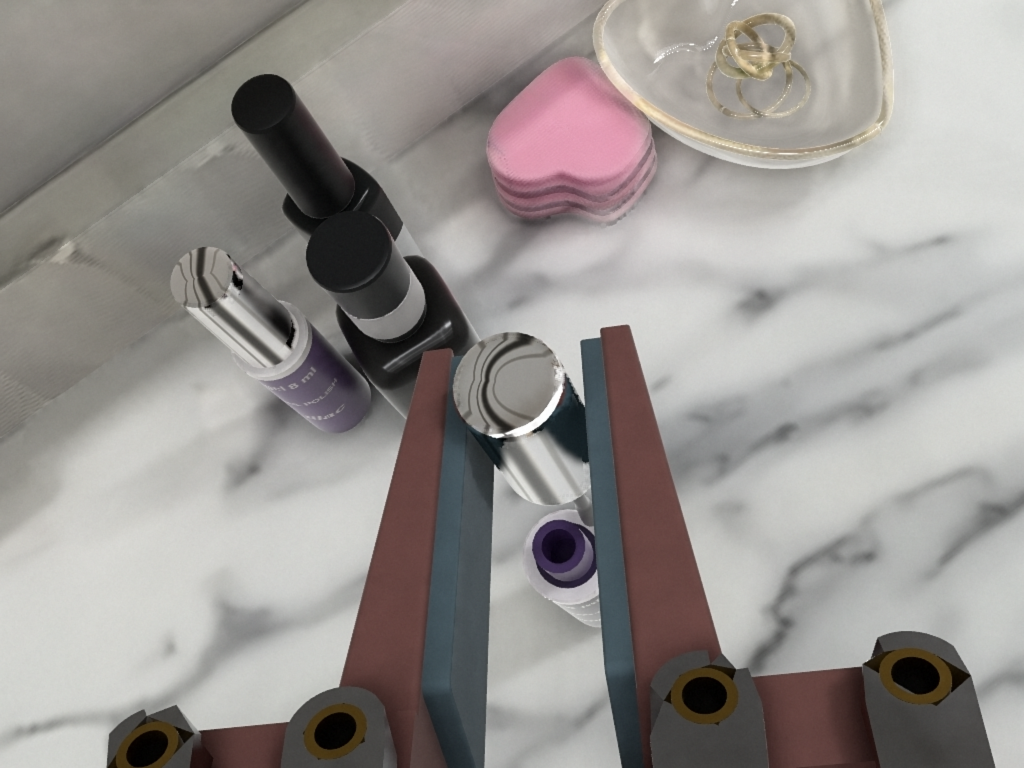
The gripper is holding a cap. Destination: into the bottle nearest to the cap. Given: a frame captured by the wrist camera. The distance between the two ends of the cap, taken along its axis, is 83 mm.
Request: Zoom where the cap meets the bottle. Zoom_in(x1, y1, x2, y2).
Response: zoom_in(500, 470, 660, 630)
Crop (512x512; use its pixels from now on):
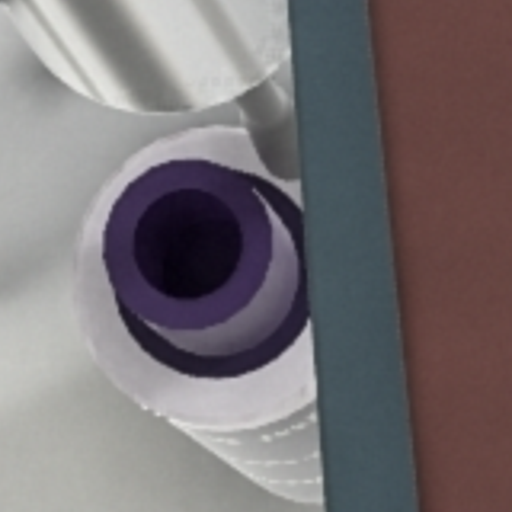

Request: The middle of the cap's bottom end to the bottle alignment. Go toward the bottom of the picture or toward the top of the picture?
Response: down

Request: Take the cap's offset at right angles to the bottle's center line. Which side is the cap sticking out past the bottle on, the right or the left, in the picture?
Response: right
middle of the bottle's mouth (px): (187, 244)
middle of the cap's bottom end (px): (291, 150)
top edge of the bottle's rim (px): (187, 188)
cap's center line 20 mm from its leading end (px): (246, 78)
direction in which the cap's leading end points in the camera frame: [0.20, 0.32, 0.93]

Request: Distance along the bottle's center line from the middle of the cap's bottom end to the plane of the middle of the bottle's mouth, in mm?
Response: Unclear from nearly end-on: probably 0 to 21 mm. A look from the side would help.
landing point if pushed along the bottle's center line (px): (302, 169)
